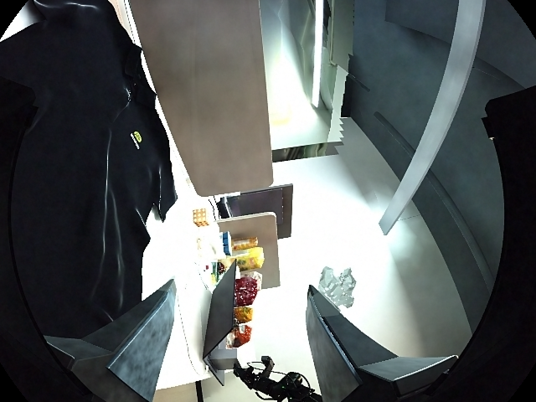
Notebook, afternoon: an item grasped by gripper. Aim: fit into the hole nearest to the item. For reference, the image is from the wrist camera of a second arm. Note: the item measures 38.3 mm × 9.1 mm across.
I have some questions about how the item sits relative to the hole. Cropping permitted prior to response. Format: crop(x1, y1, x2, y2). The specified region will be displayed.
crop(190, 302, 290, 402)
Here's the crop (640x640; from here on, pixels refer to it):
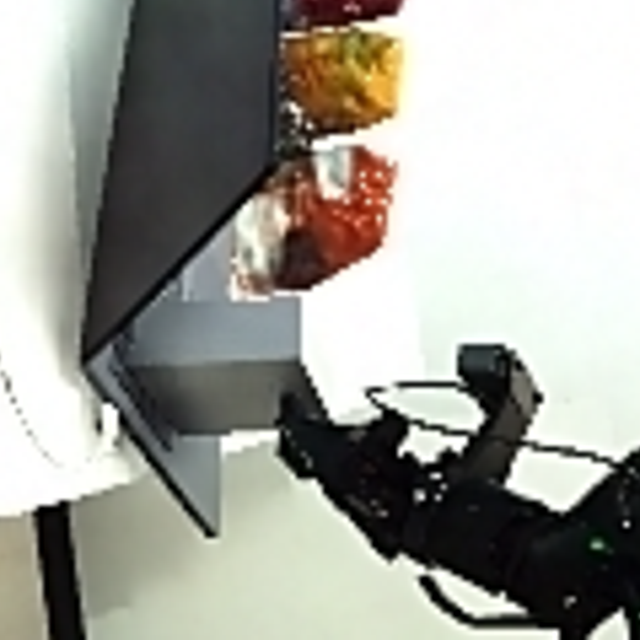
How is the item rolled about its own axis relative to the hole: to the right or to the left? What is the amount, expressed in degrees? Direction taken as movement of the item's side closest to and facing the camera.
Can't tell exactly from this view: probably between 39.0 degrees left and 2.0 degrees left. A closer look or another angle would help.
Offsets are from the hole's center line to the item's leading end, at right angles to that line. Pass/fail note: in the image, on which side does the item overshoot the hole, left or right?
Right
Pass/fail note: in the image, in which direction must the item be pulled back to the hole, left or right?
Left
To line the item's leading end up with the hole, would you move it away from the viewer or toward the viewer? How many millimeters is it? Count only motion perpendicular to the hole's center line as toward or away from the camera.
Can't tell exactly from this view: probably between 27 mm toward and 2 mm away. I'd look again from closer, or from another side.
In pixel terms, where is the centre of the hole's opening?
(282, 397)
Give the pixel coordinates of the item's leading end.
(300, 408)
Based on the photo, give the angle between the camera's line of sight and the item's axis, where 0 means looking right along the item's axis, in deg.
63.2 degrees
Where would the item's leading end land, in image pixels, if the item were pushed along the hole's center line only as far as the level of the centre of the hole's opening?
(300, 404)
